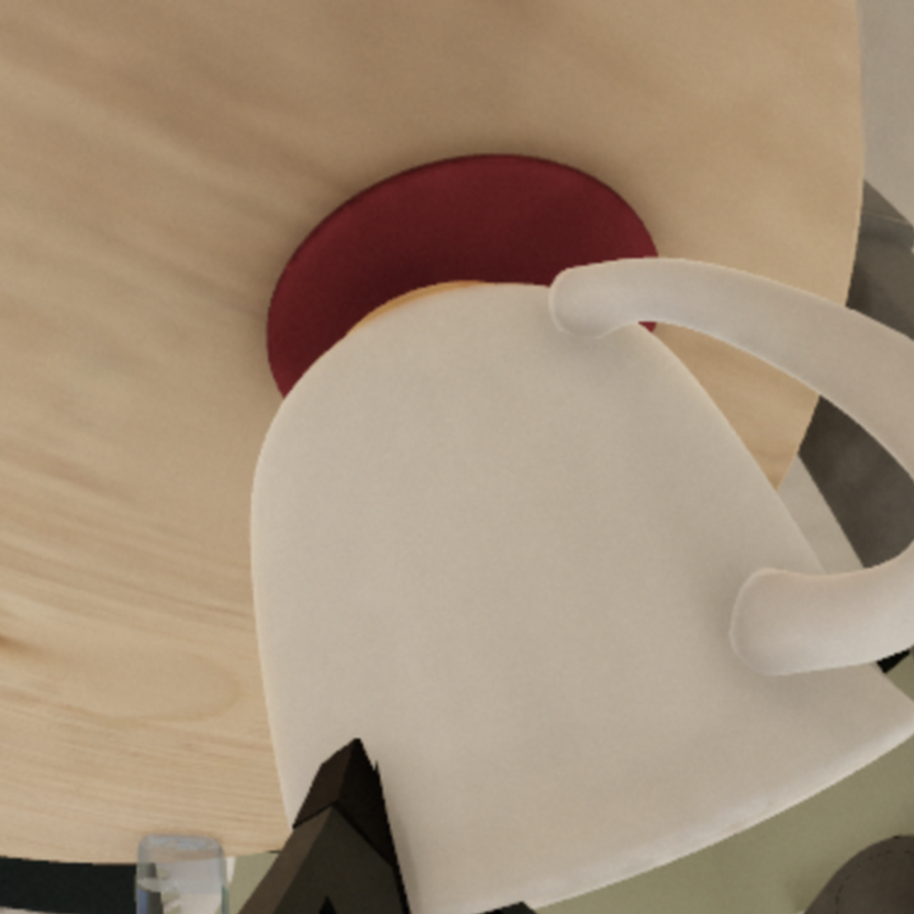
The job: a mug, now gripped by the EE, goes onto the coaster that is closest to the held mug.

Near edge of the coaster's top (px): [428, 169]
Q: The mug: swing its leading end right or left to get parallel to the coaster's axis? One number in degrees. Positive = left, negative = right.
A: -4
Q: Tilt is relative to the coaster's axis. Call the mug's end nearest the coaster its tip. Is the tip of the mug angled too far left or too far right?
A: Too far left
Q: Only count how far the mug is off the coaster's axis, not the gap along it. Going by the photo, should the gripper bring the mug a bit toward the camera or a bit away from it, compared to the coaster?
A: A bit away from the camera, 11.7 mm.
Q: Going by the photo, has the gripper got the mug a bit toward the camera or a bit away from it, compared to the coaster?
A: A bit toward the camera, 11.7 mm.
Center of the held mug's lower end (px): [438, 364]
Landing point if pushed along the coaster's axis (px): [425, 312]
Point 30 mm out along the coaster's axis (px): [501, 434]
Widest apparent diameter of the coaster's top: 404 px
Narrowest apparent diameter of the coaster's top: 297 px
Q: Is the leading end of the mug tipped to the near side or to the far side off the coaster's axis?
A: Near side
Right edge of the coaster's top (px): [664, 280]
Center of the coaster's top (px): [472, 339]
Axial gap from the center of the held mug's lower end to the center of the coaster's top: 17.0 mm
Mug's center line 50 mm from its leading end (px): [515, 574]
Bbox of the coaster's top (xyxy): [267, 160, 661, 469]
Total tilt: 8°
